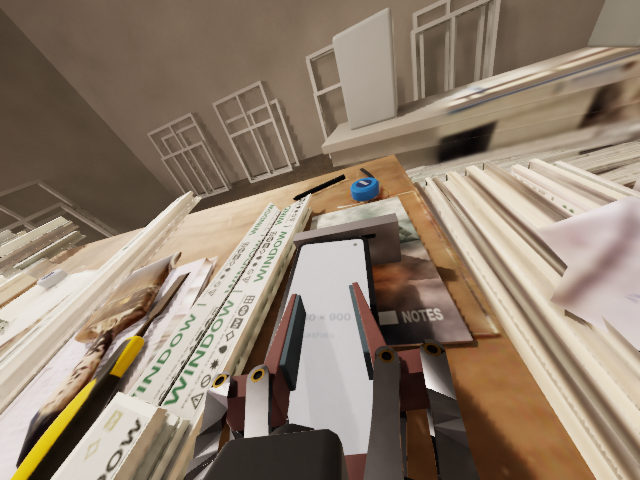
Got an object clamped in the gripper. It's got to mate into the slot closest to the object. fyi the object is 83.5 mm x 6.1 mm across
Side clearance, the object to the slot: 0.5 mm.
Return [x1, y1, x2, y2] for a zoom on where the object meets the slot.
[140, 120, 500, 480]
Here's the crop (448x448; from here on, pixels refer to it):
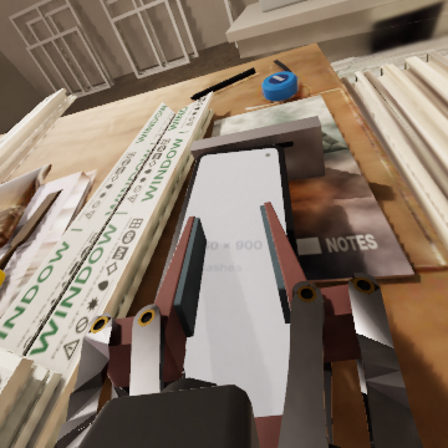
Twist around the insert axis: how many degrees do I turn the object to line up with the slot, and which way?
5°, counterclockwise
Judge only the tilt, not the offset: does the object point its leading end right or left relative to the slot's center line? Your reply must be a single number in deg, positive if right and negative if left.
1
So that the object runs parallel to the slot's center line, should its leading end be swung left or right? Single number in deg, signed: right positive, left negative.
-1
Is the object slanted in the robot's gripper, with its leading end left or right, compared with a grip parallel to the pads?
Right
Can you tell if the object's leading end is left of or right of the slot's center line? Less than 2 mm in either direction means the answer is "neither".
Left
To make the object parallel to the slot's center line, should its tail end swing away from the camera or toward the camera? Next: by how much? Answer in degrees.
2° away
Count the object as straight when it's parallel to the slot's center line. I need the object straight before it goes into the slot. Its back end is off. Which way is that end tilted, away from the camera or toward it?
Toward the camera.
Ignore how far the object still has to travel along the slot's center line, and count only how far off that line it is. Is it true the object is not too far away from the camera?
Yes
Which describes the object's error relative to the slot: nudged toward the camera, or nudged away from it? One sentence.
It's nudged toward the camera.
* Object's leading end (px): x=239, y=149
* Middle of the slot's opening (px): x=250, y=151
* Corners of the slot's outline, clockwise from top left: x=210, y=155, x=293, y=140, x=294, y=146, x=213, y=160
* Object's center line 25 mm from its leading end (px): x=237, y=167
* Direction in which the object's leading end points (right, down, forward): [0.11, -0.63, 0.77]
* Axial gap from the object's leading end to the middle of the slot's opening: 5.7 mm
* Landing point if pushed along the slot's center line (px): x=239, y=146
